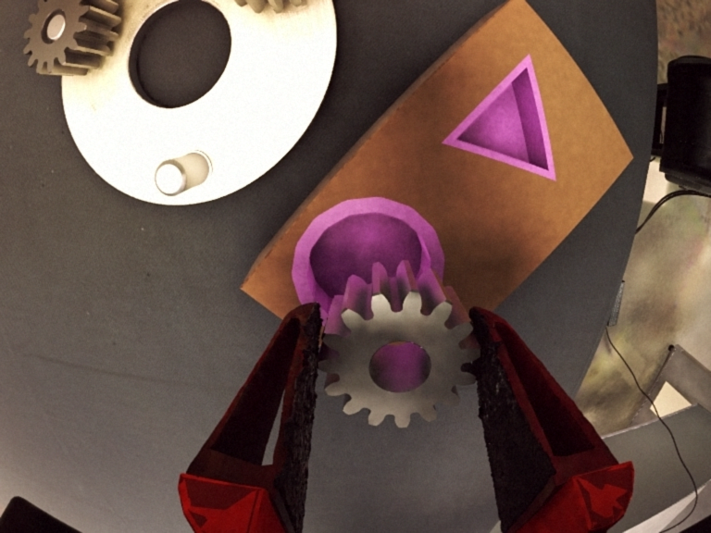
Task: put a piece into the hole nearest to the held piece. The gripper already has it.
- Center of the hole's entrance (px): (369, 273)
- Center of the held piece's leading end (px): (395, 323)
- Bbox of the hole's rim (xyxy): [306, 212, 430, 326]
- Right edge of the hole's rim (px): (430, 258)
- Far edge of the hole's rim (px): (382, 325)
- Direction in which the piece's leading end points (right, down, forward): [0.05, -0.29, 0.96]
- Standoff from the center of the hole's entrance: 24.4 mm
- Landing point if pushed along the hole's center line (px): (385, 289)

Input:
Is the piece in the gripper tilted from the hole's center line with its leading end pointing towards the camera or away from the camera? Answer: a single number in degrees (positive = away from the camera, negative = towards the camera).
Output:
6.7

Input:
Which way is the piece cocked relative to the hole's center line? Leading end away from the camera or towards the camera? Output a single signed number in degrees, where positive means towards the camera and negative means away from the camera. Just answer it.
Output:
-6.7

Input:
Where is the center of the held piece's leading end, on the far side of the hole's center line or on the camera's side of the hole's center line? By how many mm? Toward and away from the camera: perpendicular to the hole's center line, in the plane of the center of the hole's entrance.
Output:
Far side, 8.1 mm

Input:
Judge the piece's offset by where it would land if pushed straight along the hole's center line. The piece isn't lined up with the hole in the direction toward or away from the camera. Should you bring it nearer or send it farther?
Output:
Nearer

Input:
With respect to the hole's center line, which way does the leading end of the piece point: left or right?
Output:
Right

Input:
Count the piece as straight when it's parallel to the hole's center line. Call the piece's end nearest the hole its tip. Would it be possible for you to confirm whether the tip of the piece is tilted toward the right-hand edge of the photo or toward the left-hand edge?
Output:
It is tilted toward the right-hand edge.
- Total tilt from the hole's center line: 7.8 deg
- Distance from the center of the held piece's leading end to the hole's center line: 9.3 mm
